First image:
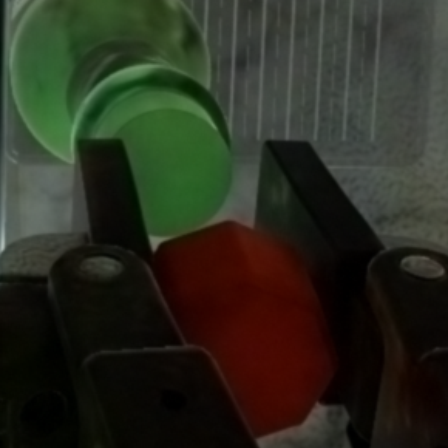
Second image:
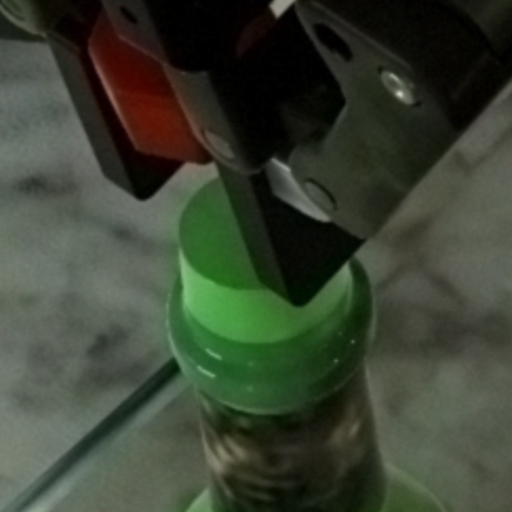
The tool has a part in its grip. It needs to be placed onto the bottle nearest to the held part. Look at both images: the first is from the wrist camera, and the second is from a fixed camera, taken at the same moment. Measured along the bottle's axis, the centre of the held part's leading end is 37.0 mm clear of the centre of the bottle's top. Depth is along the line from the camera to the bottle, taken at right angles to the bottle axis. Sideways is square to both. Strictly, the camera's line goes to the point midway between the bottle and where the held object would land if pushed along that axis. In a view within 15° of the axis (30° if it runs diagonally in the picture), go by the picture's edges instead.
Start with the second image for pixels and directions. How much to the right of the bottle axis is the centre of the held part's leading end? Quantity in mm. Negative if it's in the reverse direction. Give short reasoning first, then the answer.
Leading end at x=202, y=82, bottle at x=257, y=226
Gap along the axis ≈ 37.0 mm
Pushed straight on, it lands at x=231, y=264
Its miss has a component of 31.5 px to the left
Scale that way ≈ 7.48 px/mm
Offset = 31.5 / 7.48 = 4.2 mm
Answer: -4.2
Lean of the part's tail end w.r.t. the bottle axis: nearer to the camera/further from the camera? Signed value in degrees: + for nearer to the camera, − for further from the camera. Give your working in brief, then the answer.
Leading end at x=202, y=82
10 mm back along its center line: x=184, y=39
If it were straight, that would be at x=194, y=29
The difference has a component of 7.0 px nearer to the camera
At about 5.96 px/mm, that's 7.0 / 5.96 = 1.2 mm
Its tail end leans asin(1.2 / 10) = 7° that way, so its leading end points further from the camera
Answer: +7
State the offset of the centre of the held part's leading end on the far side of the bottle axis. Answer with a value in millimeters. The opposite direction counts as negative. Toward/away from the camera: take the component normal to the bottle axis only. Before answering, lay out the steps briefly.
The second image: leading end at x=202, y=82, bottle at x=257, y=226
The first image: leading end at x=221, y=304, bottle at x=166, y=173
Let g be the gap along the axis, d the offset away from the second image's camera, and s the offset to the right in the second image
s ≈ -4.2 mm
In the second image it looks 19.1 mm out along the axis: 0.64 g + 0.77 d = 19.1
In the first image it looks 18.2 mm out along the axis: 0.32 g - 0.89 d - 0.32 s = 18.2
Solving: g = 36.7 mm, d = -5.7 mm
Answer: -5.7
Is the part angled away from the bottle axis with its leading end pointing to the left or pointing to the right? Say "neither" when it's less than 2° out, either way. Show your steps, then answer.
Leading end at x=202, y=82
10 mm back along its center line: x=184, y=39
If it were straight, that would be at x=194, y=29
The difference has a component of 11.3 px to the left
At about 7.99 px/mm, that's 11.3 / 7.99 = 1.4 mm
Its tail end leans asin(1.4 / 10) = 8° that way, so its leading end points to the right
Answer: Right
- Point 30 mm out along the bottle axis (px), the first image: x=201, y=235
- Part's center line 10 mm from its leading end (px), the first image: x=237, y=350
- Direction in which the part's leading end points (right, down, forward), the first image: [-0.03, -0.33, 0.94]
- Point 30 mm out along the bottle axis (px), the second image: x=235, y=79
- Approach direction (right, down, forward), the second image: [0.13, 0.61, 0.79]
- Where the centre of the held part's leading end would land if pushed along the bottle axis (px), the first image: x=175, y=214
